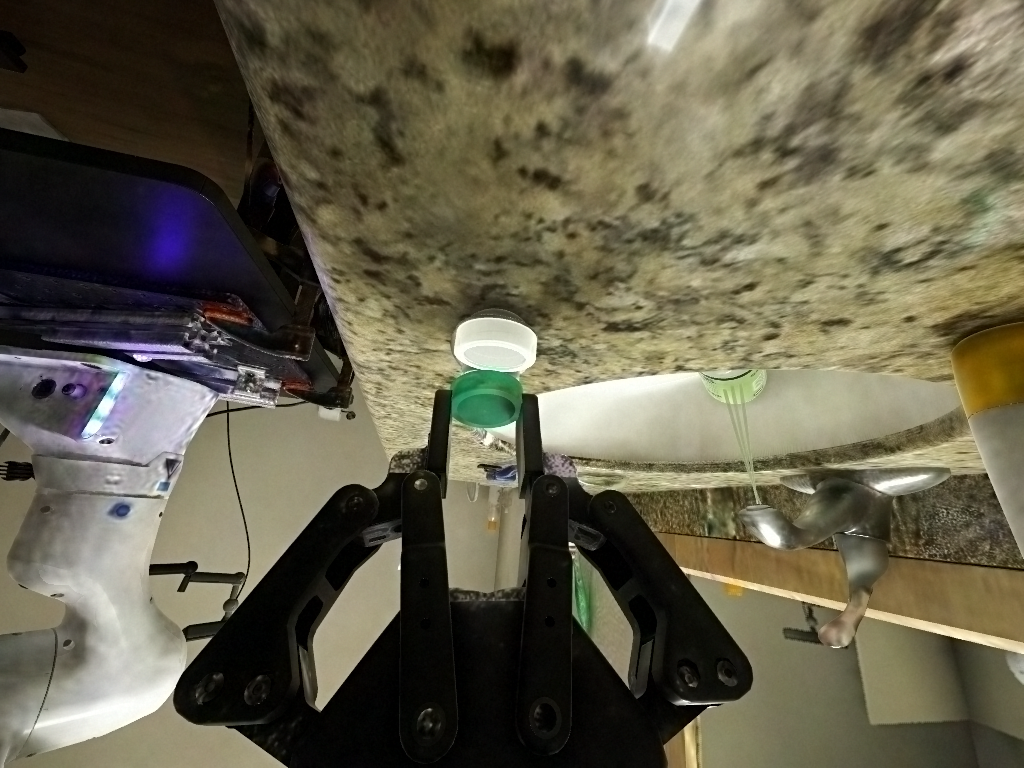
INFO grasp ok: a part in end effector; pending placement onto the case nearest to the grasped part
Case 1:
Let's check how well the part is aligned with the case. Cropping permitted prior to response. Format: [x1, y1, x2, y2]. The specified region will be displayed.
[400, 310, 540, 450]
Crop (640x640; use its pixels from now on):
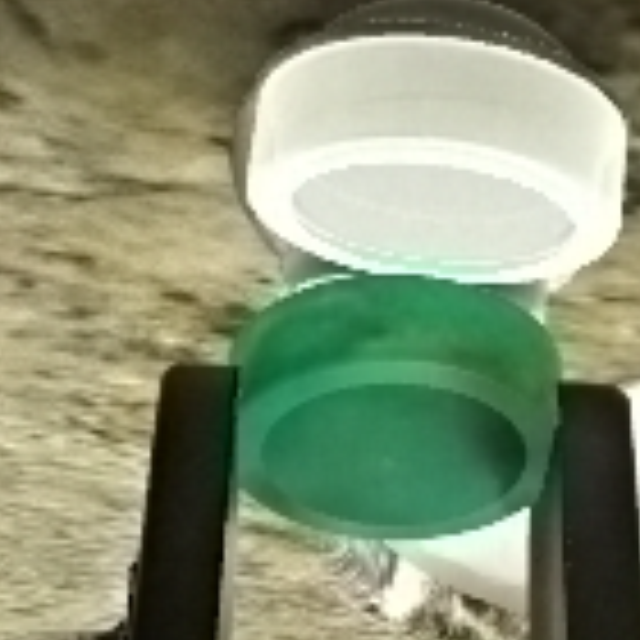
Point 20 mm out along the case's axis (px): (389, 512)

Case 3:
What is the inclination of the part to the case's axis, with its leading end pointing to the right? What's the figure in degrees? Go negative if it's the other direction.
-4

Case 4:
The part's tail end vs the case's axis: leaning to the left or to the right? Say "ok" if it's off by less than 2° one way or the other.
Right
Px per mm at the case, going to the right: 10.0
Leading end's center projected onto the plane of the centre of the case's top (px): (407, 274)

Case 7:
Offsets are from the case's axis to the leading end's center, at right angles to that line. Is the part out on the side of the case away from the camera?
No

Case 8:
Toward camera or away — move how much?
12.4 mm away from the camera.
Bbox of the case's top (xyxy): [276, 269, 543, 359]
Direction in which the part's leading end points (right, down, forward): [-0.02, -0.81, 0.59]

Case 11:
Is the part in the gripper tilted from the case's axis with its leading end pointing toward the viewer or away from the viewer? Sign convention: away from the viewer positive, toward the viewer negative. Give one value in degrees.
18
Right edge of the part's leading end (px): (562, 382)
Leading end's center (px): (396, 375)
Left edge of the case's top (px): (275, 302)
